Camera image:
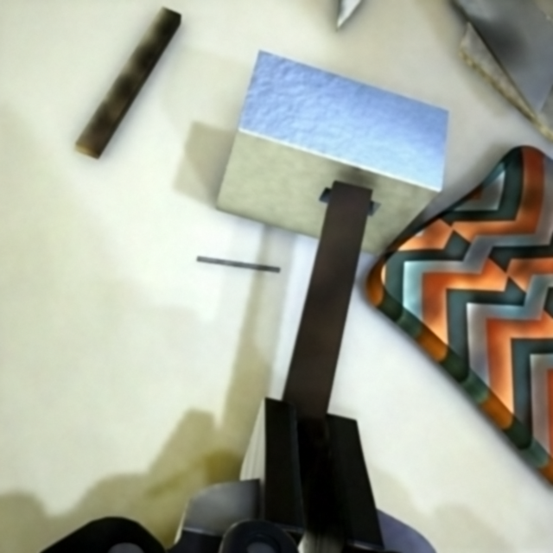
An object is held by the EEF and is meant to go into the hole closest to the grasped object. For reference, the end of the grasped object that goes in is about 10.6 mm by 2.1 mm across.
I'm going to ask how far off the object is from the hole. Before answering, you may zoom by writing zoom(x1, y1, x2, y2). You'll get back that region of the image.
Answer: zoom(260, 90, 500, 330)
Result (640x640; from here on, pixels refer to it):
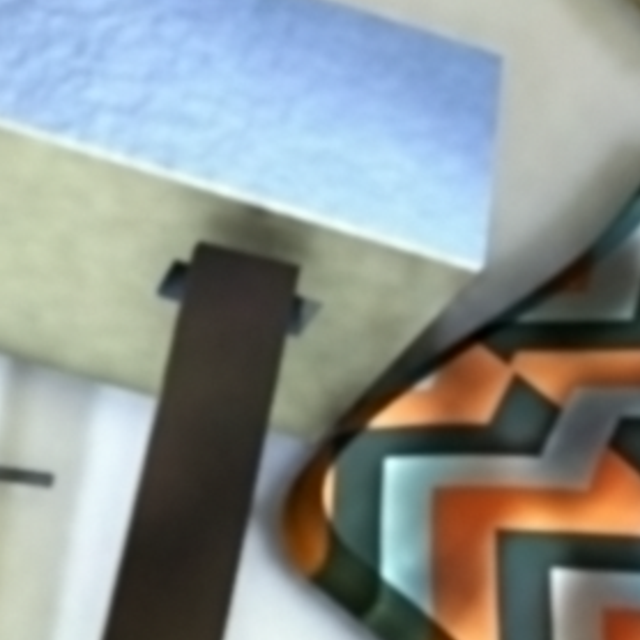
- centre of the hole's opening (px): (237, 299)
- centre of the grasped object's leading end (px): (247, 255)
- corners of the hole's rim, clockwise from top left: (174, 258), (324, 303), (297, 337), (153, 295)
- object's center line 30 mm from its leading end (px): (186, 543)
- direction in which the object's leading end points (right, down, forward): [0.22, -0.93, 0.30]
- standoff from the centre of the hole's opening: 1.1 mm
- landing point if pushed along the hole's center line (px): (248, 245)
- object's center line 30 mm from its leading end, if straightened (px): (200, 533)
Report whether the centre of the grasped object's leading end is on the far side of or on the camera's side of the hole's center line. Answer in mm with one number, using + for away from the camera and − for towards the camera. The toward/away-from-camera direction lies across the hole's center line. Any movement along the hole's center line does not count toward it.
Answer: -10.0
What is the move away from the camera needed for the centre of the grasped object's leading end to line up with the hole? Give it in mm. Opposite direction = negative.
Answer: 10.0
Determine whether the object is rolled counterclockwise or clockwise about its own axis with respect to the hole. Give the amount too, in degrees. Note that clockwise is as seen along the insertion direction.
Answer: counterclockwise, 1°
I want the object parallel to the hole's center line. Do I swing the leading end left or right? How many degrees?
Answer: left, 2°
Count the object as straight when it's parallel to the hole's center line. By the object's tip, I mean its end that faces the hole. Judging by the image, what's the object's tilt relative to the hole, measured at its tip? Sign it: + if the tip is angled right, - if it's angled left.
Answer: 2°
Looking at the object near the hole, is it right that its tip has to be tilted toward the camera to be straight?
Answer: No
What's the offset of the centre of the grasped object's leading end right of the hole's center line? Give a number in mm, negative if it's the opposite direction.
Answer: 0.2
